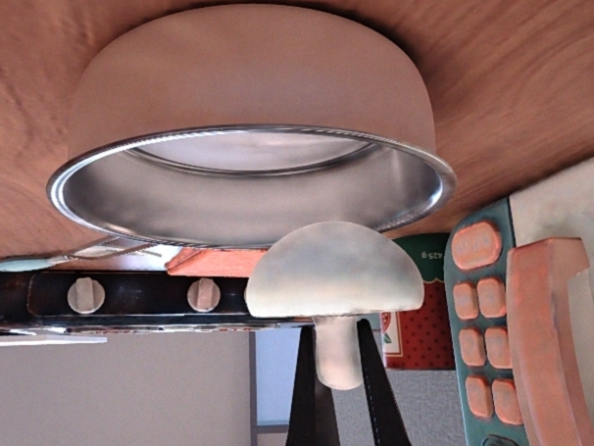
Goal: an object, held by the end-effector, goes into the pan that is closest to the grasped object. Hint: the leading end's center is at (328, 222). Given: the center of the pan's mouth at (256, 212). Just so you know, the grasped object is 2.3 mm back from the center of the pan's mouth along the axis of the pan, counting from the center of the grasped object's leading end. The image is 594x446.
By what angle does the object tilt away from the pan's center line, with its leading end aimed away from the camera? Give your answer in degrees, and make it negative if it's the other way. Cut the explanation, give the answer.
-5

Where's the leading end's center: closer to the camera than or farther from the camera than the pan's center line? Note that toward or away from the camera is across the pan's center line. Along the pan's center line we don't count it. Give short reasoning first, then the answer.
Leading end at (328, 222), pan at (256, 212)
Gap along the axis ≈ 2.3 mm
Pushed straight in, it lands at (328, 213)
Its miss has a component of 4.8 px farther from the camera
Scale that way ≈ 1.01 px/mm
Offset = 4.8 / 1.01 = 4.8 mm
Final answer: farther

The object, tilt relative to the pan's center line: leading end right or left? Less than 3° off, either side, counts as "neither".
neither

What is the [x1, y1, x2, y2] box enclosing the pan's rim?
[61, 136, 443, 247]

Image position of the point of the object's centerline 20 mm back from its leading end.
(333, 297)

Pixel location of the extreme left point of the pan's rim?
(79, 219)

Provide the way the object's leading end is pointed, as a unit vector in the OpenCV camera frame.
[-0.05, -0.98, 0.18]
